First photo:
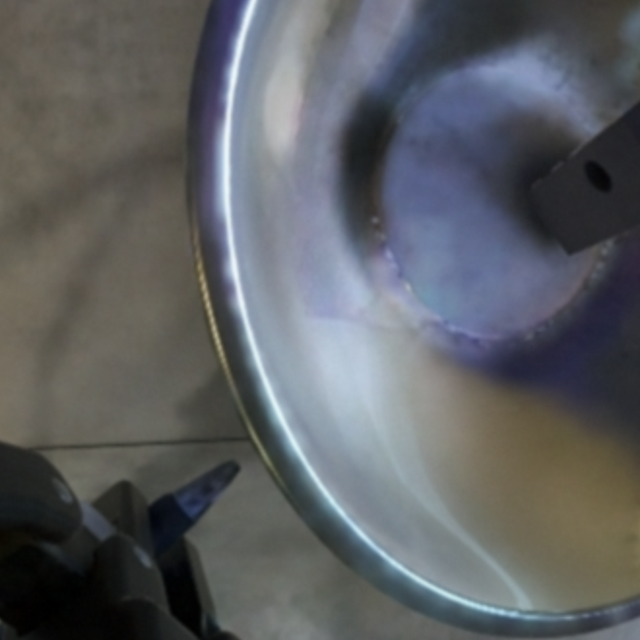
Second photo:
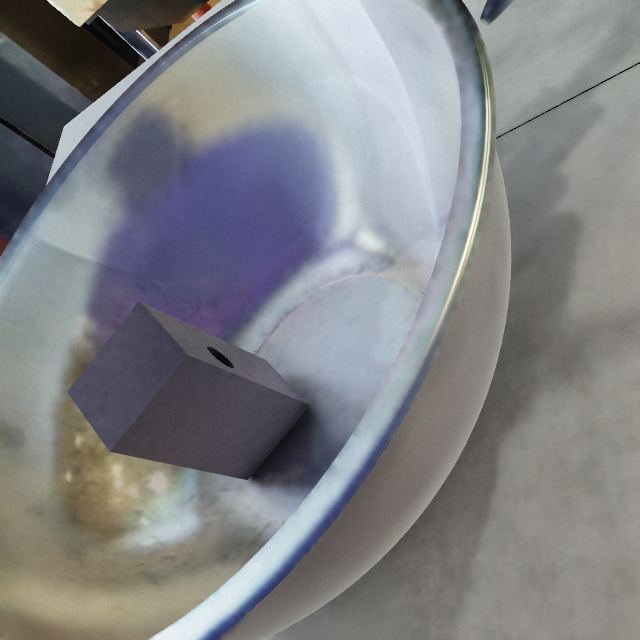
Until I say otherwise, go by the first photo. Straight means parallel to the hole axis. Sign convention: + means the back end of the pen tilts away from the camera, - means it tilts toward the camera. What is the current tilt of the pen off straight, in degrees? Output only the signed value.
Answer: -5
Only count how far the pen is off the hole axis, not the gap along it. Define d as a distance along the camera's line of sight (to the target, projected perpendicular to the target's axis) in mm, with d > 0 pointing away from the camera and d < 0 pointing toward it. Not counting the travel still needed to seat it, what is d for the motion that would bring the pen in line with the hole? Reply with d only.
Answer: 3.9
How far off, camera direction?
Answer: 3.9 mm too close to the camera.
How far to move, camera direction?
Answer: 3.9 mm away from the camera.
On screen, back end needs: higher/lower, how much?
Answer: Higher, 2°
